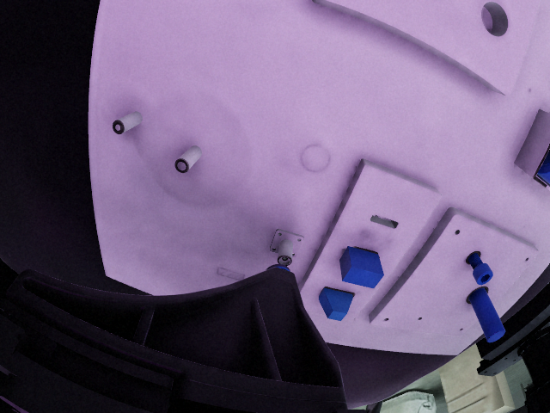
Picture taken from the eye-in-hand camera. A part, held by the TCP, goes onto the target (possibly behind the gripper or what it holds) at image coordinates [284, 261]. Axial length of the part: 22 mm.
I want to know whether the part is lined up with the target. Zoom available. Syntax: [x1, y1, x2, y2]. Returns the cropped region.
[230, 200, 330, 300]
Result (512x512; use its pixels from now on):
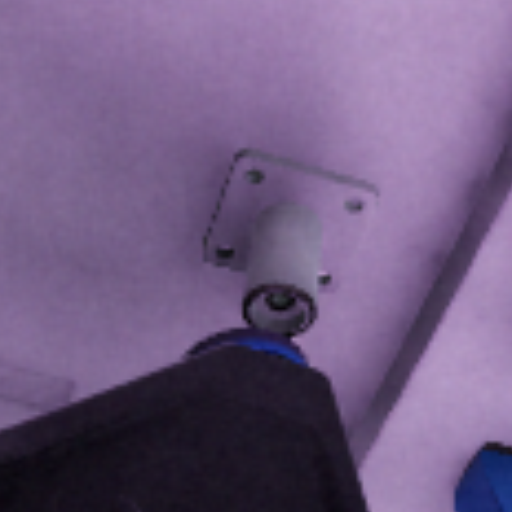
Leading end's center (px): (242, 372)
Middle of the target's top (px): (278, 313)
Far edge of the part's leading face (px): (237, 416)
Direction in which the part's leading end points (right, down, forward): [-0.08, -0.52, 0.85]
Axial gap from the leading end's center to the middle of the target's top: 7 mm
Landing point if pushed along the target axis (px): (247, 330)

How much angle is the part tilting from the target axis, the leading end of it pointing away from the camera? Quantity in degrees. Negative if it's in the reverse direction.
1

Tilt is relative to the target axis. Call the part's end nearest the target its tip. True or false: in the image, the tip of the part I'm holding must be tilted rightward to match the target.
True

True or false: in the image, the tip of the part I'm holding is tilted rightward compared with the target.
False

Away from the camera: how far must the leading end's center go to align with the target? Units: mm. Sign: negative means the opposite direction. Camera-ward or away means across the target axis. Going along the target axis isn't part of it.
-3

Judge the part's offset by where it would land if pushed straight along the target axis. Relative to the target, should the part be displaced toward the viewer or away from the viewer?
Toward the viewer
